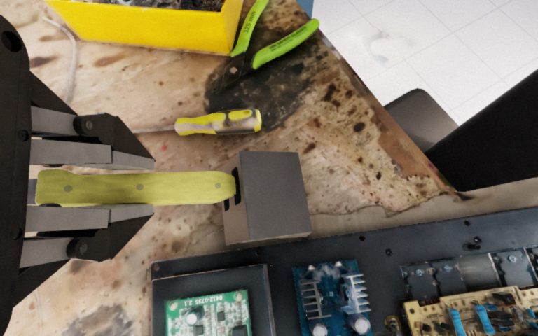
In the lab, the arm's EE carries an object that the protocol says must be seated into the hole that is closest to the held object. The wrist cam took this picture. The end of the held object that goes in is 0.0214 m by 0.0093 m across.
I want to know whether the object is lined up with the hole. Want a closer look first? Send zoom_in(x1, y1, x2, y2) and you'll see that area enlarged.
zoom_in(140, 110, 280, 250)
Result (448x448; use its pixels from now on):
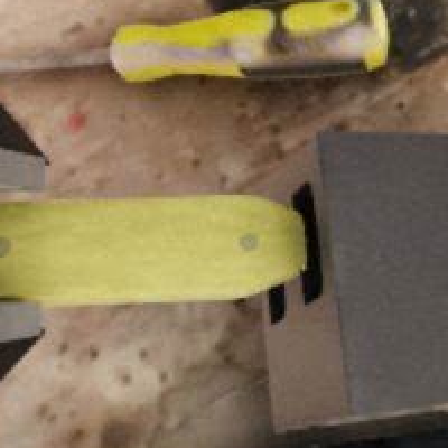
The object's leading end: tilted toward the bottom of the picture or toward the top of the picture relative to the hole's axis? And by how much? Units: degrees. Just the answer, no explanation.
1° down
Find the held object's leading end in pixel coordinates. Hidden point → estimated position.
(302, 243)
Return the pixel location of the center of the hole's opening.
(307, 242)
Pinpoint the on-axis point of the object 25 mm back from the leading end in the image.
(187, 246)
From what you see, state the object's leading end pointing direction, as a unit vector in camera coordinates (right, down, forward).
[0.91, 0.00, 0.42]
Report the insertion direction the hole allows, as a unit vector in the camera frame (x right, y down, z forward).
[0.89, -0.01, 0.45]
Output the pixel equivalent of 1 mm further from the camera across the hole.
1.5
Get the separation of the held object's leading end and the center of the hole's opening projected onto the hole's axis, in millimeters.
1.2
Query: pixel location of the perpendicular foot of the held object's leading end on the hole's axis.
(302, 242)
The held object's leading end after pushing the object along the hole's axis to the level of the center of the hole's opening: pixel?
(307, 243)
